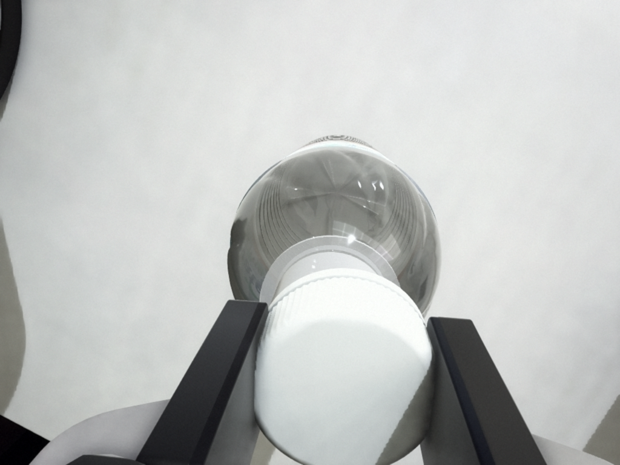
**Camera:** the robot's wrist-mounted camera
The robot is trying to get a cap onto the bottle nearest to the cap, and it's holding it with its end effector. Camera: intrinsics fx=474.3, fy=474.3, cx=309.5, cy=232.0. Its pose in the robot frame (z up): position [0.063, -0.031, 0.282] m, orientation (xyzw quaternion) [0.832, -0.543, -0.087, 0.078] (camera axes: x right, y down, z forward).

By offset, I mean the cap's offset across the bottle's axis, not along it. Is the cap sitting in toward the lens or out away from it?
in
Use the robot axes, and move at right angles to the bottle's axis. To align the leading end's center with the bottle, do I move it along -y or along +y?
+y
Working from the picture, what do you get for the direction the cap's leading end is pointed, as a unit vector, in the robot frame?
[0.05, 0.02, -1.00]
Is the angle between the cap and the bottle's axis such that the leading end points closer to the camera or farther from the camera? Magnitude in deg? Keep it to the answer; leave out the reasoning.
3° closer
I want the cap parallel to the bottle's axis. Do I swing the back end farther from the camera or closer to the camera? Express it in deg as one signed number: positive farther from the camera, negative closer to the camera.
-3
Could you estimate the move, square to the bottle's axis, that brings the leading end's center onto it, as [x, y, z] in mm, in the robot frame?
[-1.6, 2.1, 0.0]
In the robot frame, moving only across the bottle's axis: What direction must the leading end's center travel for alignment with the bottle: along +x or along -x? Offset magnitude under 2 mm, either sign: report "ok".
ok
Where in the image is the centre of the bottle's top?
x=330, y=307
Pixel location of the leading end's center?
x=342, y=347
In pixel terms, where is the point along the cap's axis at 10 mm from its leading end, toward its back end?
x=343, y=379
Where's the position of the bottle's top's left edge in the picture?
x=258, y=305
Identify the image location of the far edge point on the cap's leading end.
x=341, y=419
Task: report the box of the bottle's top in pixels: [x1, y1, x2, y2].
[258, 237, 403, 372]
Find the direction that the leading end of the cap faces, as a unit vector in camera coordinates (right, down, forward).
[0.06, -0.28, 0.96]
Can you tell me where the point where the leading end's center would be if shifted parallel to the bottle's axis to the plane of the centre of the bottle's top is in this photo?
x=342, y=304
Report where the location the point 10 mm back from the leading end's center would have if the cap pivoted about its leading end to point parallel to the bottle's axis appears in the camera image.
x=343, y=376
